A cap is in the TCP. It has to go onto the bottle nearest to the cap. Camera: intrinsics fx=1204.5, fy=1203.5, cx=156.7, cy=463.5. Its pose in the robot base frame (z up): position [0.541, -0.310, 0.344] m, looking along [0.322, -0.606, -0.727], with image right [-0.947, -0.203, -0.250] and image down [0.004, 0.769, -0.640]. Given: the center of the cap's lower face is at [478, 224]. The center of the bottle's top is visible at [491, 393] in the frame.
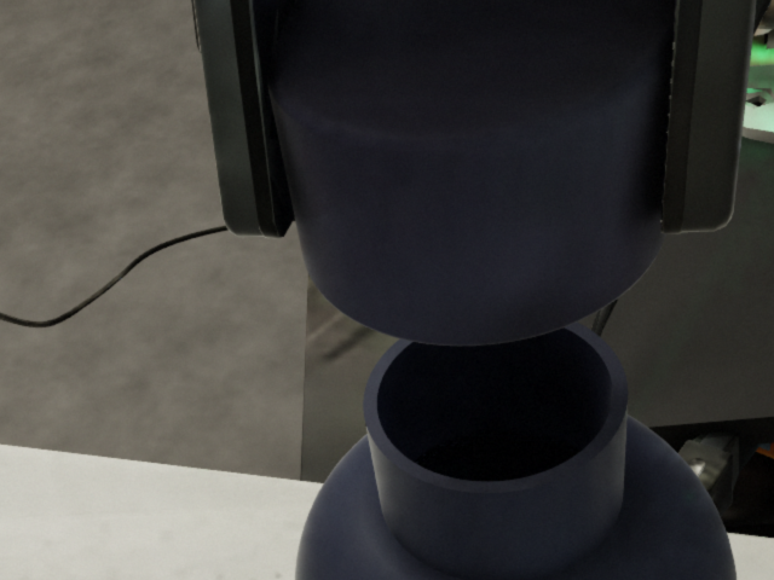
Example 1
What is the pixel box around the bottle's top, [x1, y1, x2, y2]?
[362, 305, 627, 492]
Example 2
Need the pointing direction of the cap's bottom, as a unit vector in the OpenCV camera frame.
[0.25, 0.63, 0.73]
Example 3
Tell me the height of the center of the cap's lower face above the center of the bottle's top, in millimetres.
34 mm
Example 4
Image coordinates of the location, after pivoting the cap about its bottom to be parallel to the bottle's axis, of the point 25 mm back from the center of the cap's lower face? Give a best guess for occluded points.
[464, 38]
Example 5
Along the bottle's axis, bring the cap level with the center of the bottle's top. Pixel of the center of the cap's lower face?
[492, 414]
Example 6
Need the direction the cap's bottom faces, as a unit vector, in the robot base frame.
[0.01, -0.01, -1.00]
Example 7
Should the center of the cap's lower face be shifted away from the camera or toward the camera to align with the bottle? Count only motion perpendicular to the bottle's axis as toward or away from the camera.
away
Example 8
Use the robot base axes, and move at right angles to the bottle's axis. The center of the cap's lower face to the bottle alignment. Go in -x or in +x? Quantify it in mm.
0 mm
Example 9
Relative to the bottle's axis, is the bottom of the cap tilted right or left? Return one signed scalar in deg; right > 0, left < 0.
0
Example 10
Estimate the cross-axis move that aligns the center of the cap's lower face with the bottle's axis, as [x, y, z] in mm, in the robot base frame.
[0.2, -4.1, 0.0]
